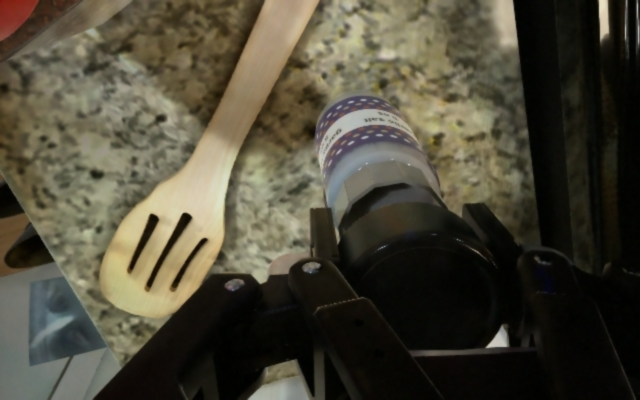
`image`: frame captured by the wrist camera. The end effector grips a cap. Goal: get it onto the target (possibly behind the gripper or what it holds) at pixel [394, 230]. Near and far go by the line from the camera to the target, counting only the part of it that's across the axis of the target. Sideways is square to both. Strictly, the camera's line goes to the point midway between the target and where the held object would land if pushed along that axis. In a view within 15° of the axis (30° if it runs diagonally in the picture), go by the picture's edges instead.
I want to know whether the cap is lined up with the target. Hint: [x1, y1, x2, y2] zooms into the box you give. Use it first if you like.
[280, 70, 580, 370]
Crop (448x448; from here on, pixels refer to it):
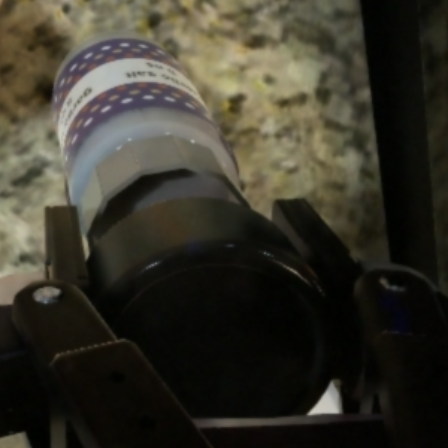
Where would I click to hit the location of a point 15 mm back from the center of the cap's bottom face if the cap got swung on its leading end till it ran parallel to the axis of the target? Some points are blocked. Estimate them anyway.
[205, 343]
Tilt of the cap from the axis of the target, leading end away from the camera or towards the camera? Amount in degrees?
3° away
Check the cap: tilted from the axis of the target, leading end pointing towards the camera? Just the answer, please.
no
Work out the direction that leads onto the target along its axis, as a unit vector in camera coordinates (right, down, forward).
[-0.05, -0.44, 0.90]
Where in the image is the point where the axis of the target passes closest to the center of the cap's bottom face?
[196, 308]
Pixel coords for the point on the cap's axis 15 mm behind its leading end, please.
[204, 339]
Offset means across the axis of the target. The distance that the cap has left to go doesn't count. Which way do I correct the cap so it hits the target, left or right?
right
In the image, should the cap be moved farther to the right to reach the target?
Yes
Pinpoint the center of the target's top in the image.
[170, 240]
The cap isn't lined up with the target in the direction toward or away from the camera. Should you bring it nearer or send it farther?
Farther
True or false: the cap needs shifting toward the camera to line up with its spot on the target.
False
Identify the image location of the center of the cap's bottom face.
[188, 297]
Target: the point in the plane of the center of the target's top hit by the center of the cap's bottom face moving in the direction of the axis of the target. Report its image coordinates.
[163, 229]
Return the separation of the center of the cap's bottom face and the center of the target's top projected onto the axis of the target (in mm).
27.8
